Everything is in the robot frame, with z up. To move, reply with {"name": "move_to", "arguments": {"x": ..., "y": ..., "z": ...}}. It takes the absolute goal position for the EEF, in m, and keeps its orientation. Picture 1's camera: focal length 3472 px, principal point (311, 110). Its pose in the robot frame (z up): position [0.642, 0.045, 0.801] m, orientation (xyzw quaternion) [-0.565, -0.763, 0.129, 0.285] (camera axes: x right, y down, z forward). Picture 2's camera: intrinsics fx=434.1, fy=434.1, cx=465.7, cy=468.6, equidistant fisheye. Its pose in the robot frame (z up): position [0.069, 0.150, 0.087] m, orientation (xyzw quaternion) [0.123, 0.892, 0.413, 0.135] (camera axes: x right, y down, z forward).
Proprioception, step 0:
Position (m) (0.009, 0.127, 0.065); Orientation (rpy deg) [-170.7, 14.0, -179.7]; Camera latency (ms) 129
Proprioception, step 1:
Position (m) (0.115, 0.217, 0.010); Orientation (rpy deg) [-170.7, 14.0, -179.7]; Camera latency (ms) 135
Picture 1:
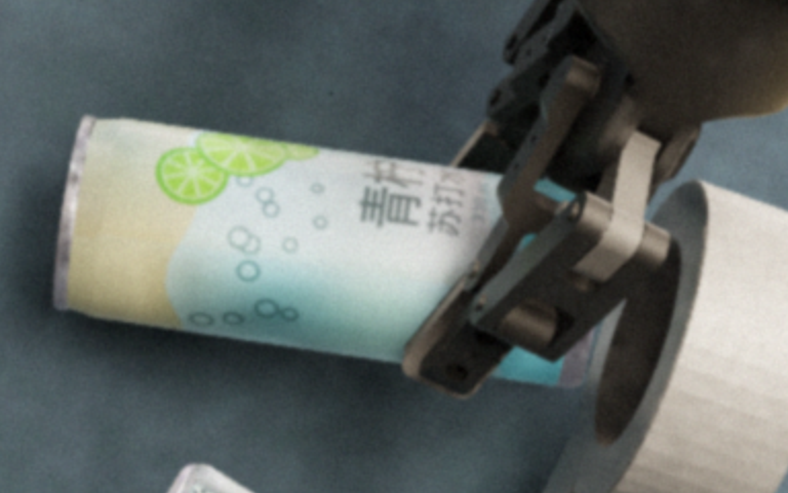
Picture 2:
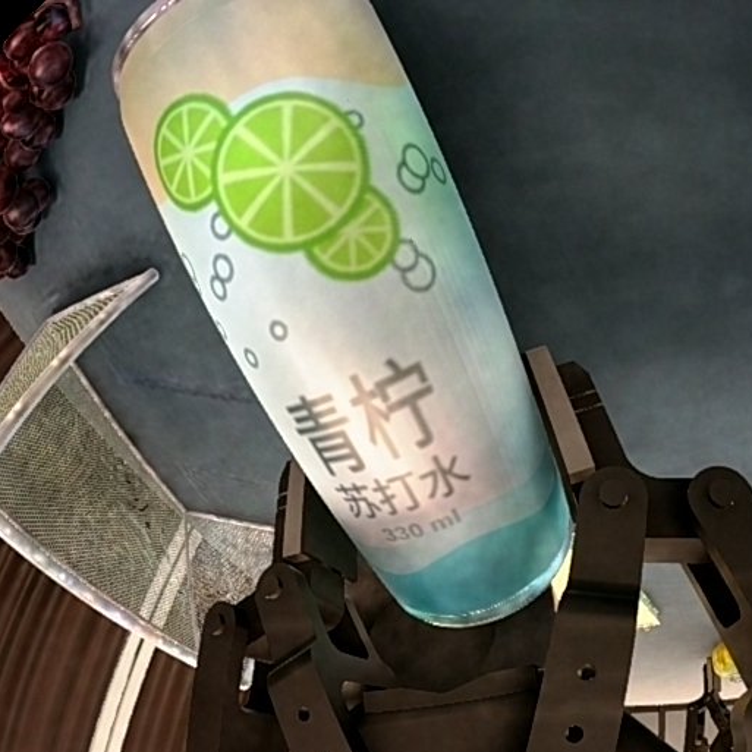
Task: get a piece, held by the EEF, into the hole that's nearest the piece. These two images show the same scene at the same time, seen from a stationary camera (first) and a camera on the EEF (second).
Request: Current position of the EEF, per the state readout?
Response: (0.115, 0.217, 0.010)
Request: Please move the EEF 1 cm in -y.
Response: {"name": "move_to", "arguments": {"x": 0.115, "y": 0.207, "z": 0.010}}
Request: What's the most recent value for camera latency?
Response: 135 ms
